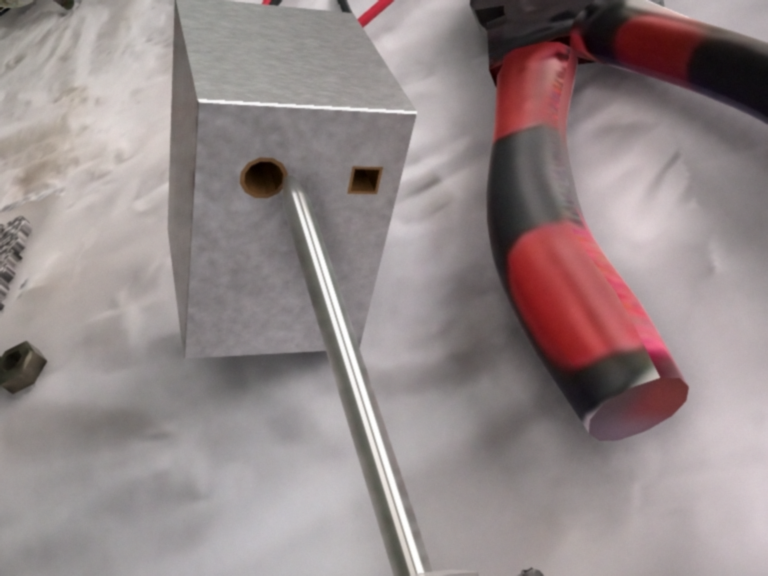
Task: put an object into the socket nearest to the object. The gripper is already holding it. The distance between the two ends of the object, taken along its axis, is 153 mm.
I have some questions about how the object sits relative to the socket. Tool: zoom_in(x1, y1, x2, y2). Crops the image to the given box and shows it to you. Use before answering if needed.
zoom_in(210, 120, 380, 290)
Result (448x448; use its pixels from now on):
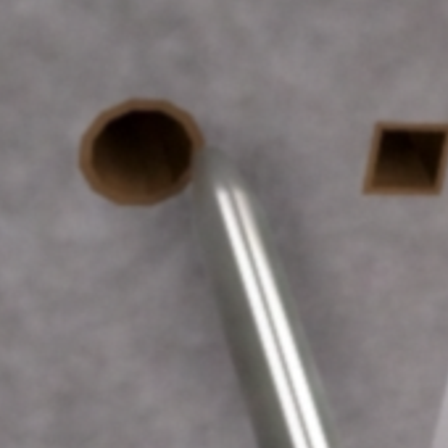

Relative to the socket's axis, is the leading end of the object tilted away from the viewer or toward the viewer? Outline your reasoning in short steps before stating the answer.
If it were straight, the object would be seen about 34° from end-on
It's seen about 44° from end-on
Its back end leans 44 - 34 = 10° away from the viewer, so its leading end points toward the viewer
Answer: toward

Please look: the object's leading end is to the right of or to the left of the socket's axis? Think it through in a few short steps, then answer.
Leading end at (208, 158), socket at (141, 153)
Gap along the axis ≈ 3.0 mm
Pushed straight in, it lands at (200, 135)
Its miss has a component of 61.6 px to the right
Scale that way ≈ 14.36 px/mm
Offset = 61.6 / 14.36 = 4.3 mm
Answer: right
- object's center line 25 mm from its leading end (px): (294, 430)
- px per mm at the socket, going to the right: 14.4
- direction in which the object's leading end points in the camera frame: [-0.28, -0.75, 0.59]
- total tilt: 10 degrees
